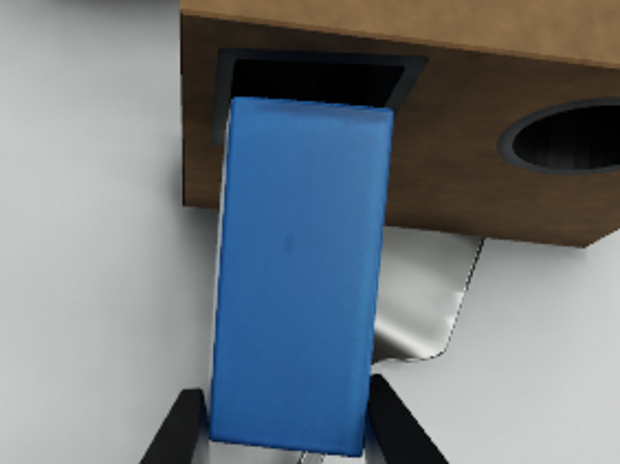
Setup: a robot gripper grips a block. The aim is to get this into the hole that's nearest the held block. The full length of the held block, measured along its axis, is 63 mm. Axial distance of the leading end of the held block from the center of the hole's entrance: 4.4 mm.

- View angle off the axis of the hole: 64 degrees
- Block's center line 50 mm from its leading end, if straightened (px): [282, 371]
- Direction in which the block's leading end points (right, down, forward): [0.08, -0.99, -0.11]
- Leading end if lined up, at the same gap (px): [303, 127]

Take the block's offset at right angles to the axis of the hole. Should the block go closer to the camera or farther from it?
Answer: Farther

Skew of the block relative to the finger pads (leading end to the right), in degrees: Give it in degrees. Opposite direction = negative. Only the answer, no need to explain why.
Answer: +9

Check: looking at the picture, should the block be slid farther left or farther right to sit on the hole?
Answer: Farther right

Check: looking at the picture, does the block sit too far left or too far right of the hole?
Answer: Too far left

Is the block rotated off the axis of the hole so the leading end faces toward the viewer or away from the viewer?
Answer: Toward

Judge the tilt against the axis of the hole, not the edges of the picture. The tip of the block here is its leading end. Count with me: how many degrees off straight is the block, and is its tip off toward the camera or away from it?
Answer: 11 degrees, toward the camera.
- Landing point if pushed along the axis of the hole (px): [302, 100]

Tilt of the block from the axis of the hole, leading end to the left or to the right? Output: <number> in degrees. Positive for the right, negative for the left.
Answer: +1

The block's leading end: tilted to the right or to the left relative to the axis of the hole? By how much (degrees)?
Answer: Right, 1 degree
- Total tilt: 11 degrees
